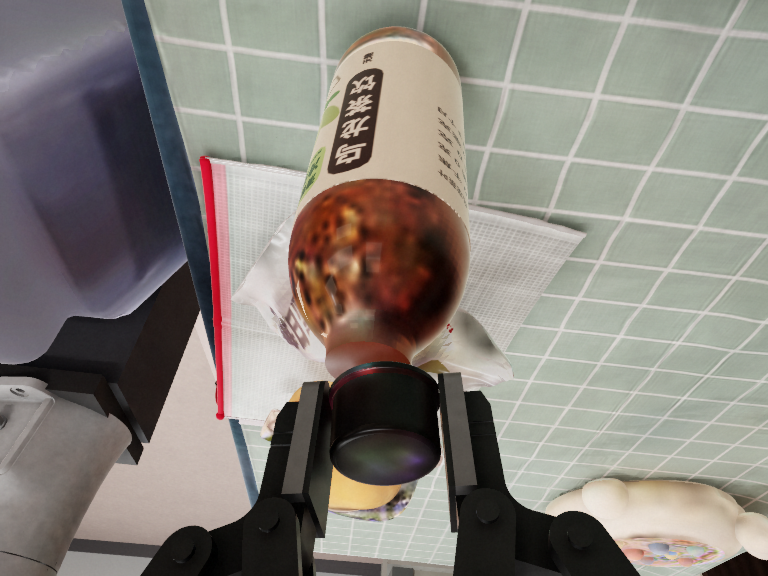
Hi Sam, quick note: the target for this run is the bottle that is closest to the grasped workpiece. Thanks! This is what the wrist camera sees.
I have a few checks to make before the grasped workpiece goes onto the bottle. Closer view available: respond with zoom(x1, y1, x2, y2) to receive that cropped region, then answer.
zoom(260, 250, 490, 480)
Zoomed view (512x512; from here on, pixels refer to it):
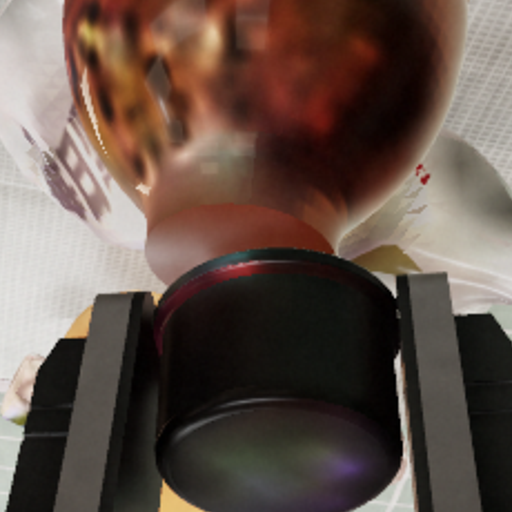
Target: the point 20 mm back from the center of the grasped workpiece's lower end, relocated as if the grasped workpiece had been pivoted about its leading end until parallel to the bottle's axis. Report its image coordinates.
[266, 470]
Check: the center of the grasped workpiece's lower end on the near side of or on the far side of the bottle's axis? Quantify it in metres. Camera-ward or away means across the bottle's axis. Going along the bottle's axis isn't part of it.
Far side, 0.004 m
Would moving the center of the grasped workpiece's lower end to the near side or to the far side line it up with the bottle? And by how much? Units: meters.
Near side, 0.004 m
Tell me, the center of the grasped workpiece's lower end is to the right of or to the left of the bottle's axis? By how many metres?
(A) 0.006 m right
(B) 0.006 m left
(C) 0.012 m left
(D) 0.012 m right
A
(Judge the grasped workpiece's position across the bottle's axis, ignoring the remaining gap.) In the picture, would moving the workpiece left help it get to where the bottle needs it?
Yes
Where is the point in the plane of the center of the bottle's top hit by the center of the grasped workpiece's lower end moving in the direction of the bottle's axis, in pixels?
[280, 278]
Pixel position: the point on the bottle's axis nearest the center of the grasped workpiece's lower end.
[235, 308]
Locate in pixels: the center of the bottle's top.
[240, 260]
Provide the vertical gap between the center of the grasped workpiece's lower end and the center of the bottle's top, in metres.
0.008 m
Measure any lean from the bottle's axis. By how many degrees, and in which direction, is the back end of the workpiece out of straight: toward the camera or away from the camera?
7°, toward the camera
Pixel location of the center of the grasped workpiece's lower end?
[277, 327]
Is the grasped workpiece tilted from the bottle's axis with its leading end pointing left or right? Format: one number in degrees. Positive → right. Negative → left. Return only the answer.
-4
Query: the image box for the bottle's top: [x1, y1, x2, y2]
[144, 203, 337, 311]
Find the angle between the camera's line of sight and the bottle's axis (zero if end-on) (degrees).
57°
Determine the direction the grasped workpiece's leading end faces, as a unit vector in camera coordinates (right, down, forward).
[-0.01, -0.67, 0.74]
